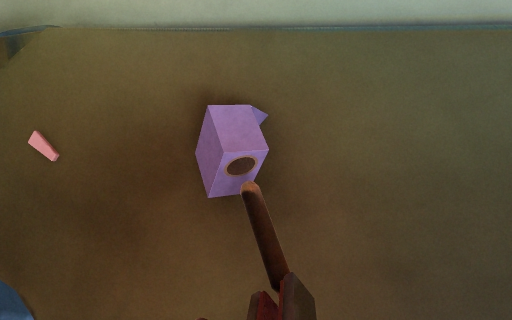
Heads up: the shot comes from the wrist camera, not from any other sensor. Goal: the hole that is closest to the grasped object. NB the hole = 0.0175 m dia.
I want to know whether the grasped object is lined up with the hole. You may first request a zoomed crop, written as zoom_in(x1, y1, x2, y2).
zoom_in(190, 130, 320, 260)
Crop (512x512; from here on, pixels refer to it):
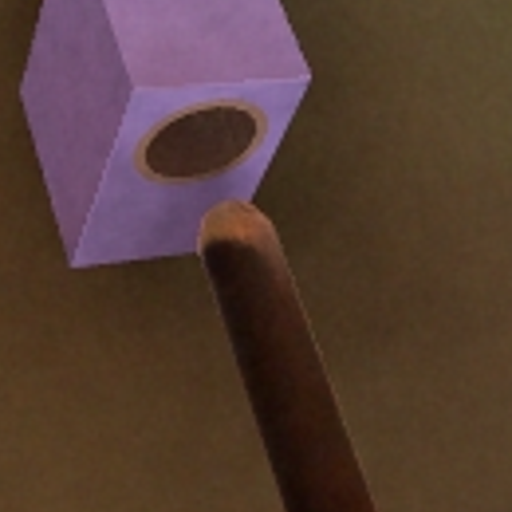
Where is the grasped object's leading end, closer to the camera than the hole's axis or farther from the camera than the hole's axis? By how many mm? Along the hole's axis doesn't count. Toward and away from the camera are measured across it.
Farther, 5.5 mm
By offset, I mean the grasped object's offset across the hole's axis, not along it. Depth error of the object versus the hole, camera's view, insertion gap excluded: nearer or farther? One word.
farther
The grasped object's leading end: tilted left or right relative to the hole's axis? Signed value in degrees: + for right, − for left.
1
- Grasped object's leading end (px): (227, 213)
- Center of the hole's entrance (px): (201, 143)
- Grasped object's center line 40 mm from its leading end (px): (313, 461)
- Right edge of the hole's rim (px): (256, 122)
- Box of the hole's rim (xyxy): [145, 106, 256, 177]
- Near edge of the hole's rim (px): (190, 112)
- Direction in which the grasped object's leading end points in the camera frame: [-0.30, -0.79, 0.54]
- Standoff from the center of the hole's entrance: 9.7 mm
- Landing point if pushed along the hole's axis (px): (208, 161)
